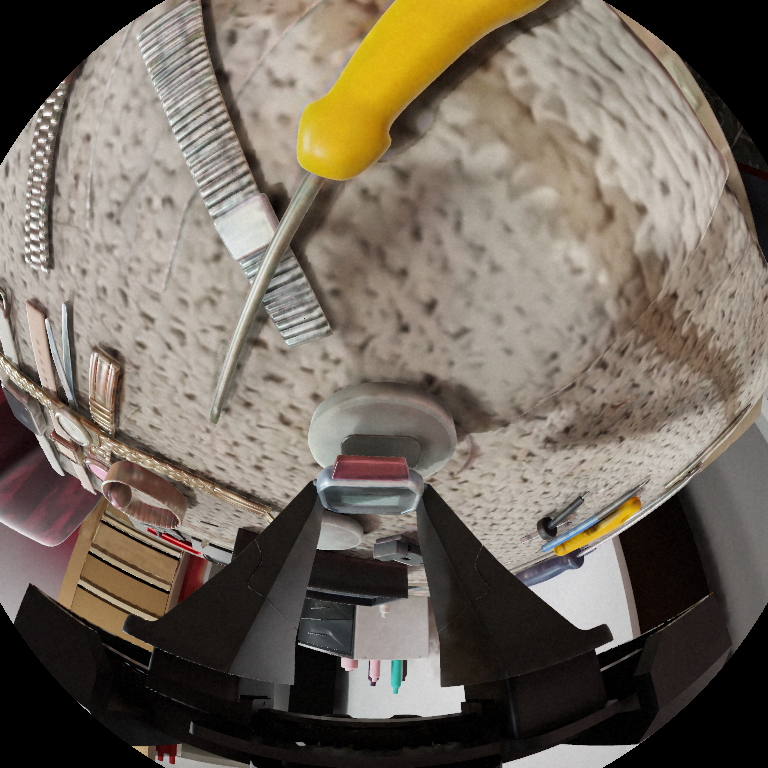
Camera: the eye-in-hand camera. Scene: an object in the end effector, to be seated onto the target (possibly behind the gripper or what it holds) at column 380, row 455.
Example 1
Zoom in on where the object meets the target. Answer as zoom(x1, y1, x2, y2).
zoom(280, 420, 450, 590)
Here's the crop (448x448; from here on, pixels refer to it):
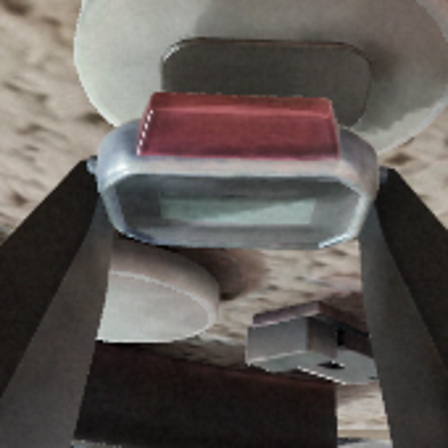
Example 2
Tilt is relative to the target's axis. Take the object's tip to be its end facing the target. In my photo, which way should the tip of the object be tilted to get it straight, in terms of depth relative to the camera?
Away from the camera
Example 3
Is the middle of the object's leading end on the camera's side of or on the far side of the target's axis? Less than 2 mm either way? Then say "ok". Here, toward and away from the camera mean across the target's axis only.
ok
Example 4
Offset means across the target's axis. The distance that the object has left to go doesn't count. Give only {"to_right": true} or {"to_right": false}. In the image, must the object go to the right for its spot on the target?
{"to_right": true}
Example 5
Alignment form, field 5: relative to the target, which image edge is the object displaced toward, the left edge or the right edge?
Left edge
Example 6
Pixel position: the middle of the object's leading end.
(238, 164)
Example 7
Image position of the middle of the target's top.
(265, 93)
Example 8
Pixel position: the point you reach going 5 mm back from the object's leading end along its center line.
(237, 198)
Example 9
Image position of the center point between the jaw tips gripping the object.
(252, 179)
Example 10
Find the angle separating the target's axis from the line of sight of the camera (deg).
55°
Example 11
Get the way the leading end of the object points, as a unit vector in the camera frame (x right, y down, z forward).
[0.00, -0.72, 0.69]
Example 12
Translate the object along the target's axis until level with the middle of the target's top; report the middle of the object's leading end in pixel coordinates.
(240, 90)
